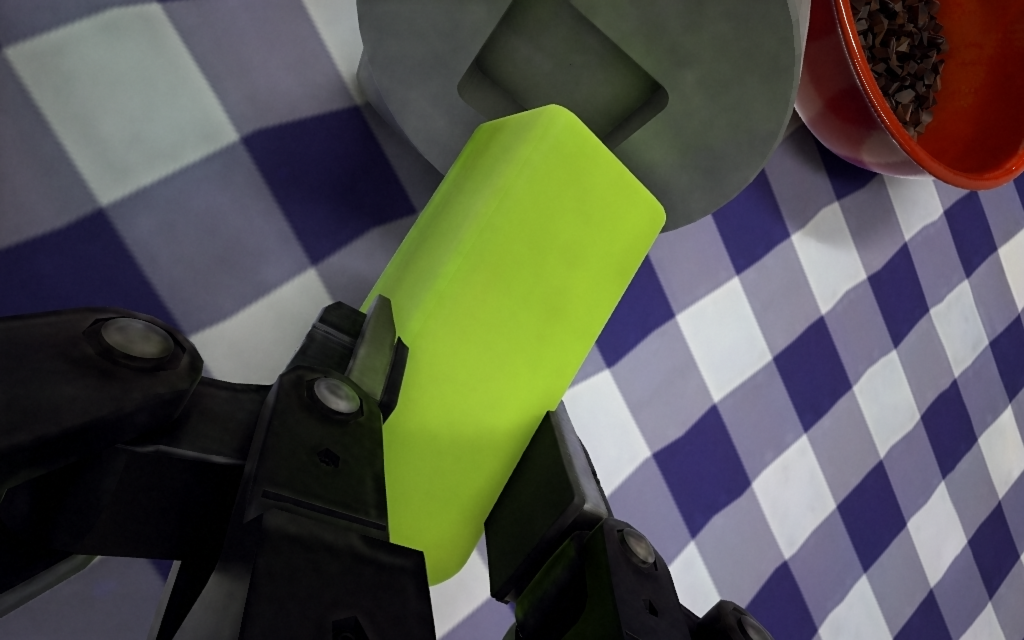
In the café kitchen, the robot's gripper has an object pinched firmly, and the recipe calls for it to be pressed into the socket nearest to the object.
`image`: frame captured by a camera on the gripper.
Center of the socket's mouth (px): (555, 95)
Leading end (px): (573, 163)
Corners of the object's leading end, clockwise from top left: (480, 119), (563, 94), (675, 212), (579, 209)
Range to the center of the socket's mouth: 12.1 cm
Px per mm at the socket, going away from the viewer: 4.0
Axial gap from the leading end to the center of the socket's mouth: 12.6 mm
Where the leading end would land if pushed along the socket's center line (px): (590, 123)
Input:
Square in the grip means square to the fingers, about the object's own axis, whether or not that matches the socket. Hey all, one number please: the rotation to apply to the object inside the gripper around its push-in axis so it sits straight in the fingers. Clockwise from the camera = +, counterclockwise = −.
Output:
-13°
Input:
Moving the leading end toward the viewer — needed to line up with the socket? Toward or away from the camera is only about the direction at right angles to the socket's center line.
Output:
Yes
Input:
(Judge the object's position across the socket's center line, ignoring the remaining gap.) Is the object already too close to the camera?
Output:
No
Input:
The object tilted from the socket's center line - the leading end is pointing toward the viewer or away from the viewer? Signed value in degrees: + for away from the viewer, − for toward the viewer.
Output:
-23
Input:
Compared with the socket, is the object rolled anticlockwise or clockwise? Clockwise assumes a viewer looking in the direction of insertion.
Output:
Clockwise
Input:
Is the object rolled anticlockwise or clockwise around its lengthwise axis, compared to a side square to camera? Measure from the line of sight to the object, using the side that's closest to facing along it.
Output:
Clockwise
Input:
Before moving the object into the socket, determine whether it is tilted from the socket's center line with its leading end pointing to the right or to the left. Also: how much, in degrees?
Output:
Right, 7 degrees
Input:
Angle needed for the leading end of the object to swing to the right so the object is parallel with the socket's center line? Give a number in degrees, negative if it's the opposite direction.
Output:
-7
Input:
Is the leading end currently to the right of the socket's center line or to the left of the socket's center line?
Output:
Right
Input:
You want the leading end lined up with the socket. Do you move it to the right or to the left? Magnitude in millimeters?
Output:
Left, 9.2 mm
